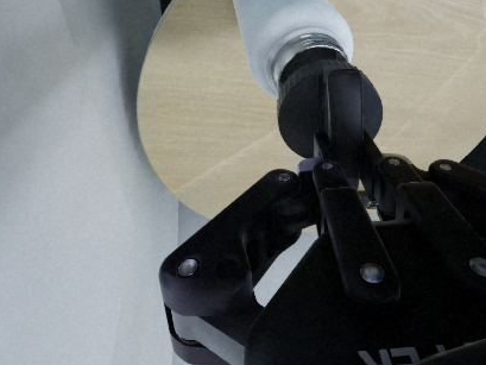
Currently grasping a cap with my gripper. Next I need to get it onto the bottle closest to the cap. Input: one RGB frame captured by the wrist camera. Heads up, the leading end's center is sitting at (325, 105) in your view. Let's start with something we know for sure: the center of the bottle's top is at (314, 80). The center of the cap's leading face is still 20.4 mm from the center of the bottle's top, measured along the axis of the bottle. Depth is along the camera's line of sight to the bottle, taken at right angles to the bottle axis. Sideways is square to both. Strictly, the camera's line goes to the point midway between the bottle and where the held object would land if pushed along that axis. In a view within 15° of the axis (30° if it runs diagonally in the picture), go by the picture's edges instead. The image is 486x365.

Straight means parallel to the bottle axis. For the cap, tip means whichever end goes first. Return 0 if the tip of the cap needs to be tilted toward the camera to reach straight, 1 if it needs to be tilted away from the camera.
0
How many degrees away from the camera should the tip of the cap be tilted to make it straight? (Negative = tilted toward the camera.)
-15°
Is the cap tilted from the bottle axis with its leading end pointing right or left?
right
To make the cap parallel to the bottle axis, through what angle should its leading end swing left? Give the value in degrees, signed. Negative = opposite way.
4
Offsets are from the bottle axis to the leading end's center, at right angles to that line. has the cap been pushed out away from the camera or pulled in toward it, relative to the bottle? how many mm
pushed out away from the camera, 8 mm
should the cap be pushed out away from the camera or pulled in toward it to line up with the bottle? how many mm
pulled in toward the camera, 8 mm
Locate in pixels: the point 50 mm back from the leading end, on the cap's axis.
(340, 146)
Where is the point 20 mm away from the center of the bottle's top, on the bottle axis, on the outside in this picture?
(323, 95)
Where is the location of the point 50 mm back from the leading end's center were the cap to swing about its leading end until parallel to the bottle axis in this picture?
(353, 158)
